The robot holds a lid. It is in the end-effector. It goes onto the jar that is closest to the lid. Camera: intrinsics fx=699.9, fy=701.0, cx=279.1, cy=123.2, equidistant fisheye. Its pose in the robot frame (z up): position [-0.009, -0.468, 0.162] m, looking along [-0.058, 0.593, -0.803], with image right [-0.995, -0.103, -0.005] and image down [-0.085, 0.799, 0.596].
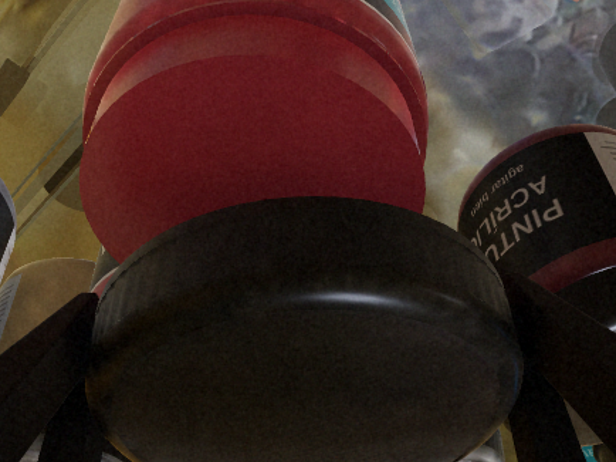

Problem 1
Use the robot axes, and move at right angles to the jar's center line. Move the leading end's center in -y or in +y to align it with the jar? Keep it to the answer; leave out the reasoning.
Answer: -y
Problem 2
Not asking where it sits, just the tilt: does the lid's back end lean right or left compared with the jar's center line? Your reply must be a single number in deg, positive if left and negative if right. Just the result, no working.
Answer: -1
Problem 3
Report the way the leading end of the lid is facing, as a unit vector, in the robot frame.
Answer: [0.02, 0.01, -1.00]
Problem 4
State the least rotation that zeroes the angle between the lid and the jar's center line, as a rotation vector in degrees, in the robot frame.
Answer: [-1, 1, 0]
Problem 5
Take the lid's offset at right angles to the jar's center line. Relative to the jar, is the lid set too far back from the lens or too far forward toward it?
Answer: Too far back from the lens, 13.3 mm.
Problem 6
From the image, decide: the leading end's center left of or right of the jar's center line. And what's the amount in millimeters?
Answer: right, 9.1 mm
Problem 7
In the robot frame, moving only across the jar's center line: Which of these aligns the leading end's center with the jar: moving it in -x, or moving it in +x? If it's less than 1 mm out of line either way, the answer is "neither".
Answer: +x
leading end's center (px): (302, 349)
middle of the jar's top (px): (251, 205)
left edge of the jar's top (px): (79, 201)
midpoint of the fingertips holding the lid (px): (302, 314)
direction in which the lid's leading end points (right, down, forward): [-0.02, -0.59, 0.81]
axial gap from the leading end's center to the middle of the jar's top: 21.0 mm
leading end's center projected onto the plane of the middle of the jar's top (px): (300, 258)
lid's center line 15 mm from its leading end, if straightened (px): (304, 427)
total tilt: 2 degrees
